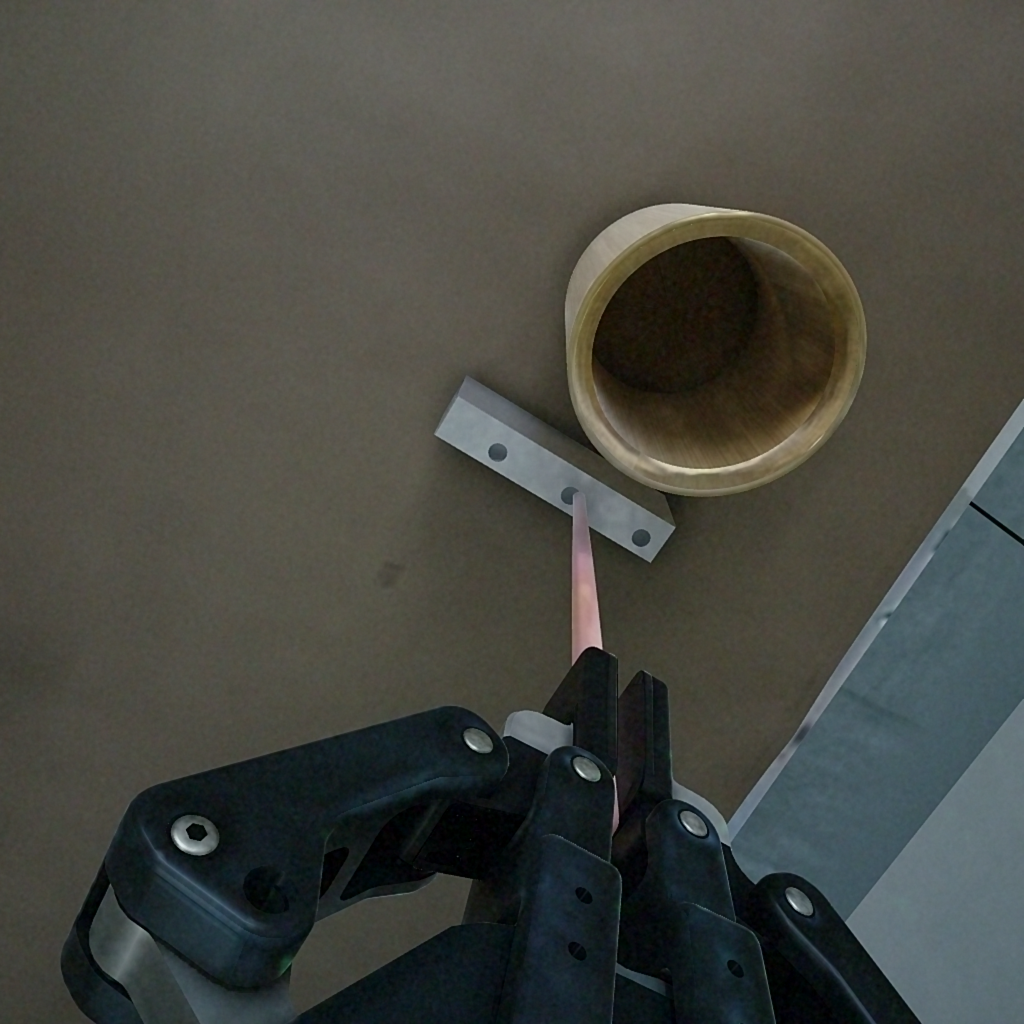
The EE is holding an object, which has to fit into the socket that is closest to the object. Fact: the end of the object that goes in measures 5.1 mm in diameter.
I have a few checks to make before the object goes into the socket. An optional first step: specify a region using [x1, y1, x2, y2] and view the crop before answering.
[540, 440, 640, 540]
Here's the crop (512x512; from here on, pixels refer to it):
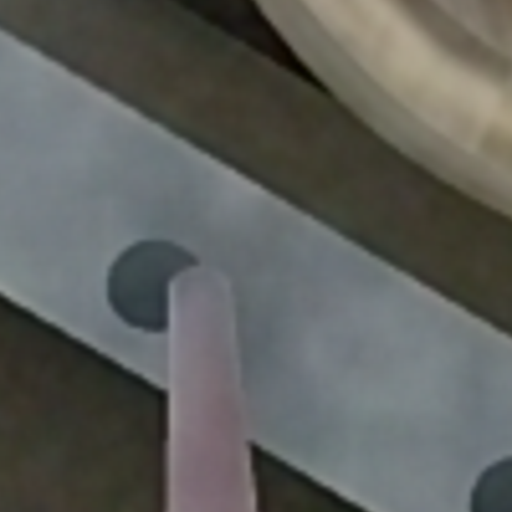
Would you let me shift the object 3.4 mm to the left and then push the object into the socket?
Not yet. Tilt the object's back end 4° further from the camera, pivoting on its leading end. Then make that move, and slide it straight in.
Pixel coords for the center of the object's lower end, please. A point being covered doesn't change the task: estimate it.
(199, 289)
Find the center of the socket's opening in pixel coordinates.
(155, 285)
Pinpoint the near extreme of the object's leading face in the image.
(197, 260)
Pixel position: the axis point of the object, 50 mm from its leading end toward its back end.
(209, 473)
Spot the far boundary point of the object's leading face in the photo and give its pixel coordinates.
(201, 317)
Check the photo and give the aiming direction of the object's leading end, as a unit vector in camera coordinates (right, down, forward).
[0.05, -0.26, 0.96]
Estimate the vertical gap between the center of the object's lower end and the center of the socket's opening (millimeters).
1.2 mm
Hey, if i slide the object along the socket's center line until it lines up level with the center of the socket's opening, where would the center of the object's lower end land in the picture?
(199, 284)
